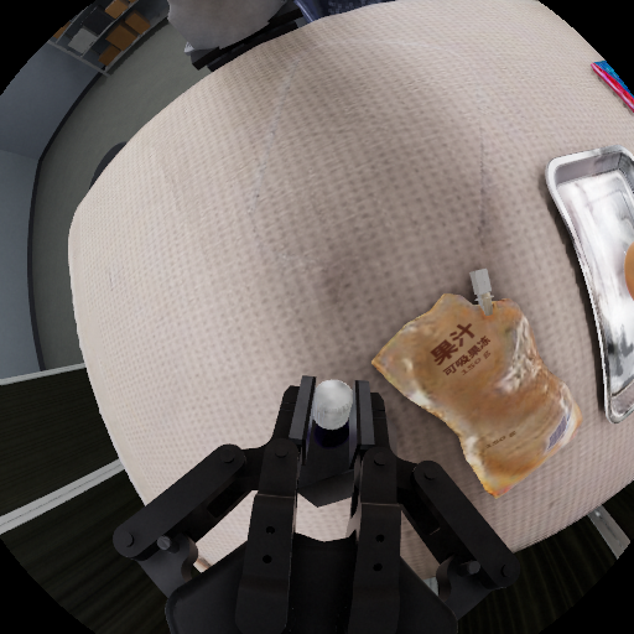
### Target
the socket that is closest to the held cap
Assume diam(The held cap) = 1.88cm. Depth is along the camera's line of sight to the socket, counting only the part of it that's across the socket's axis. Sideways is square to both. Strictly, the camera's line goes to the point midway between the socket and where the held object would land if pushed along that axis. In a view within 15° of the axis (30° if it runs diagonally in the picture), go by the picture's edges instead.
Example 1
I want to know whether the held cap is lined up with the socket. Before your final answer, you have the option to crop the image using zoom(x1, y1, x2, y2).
zoom(270, 340, 400, 470)
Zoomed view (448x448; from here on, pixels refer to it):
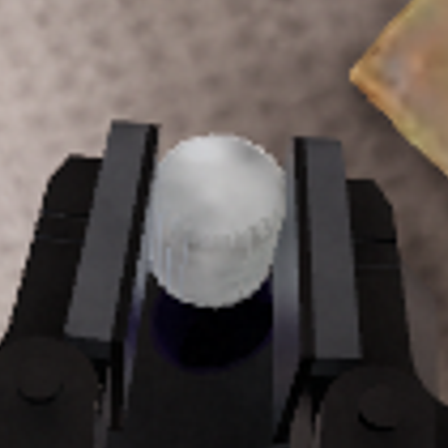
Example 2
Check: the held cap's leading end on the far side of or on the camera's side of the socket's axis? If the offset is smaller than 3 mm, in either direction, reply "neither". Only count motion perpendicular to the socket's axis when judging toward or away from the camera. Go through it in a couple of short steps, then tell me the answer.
Leading end at (210, 254), socket at (215, 312)
Gap along the axis ≈ 6.3 mm
Pushed straight in, it lands at (221, 276)
Its miss has a component of 29.0 px away from the camera
Scale that way ≈ 5.05 px/mm
Offset = 29.0 / 5.05 = 5.7 mm
Answer: Far side
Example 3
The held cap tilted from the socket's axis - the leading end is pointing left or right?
Left
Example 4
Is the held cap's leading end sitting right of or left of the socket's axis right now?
Right
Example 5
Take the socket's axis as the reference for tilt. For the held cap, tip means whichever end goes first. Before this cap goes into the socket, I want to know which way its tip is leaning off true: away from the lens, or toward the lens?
Away from the lens
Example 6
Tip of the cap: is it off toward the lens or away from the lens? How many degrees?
Away from the lens, 15°
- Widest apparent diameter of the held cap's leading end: 123 px
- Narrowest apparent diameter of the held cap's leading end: 105 px
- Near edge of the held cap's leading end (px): (234, 305)
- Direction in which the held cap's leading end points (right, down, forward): [-0.03, 0.76, 0.65]
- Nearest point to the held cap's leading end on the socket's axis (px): (203, 292)
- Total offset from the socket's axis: 6.8 mm
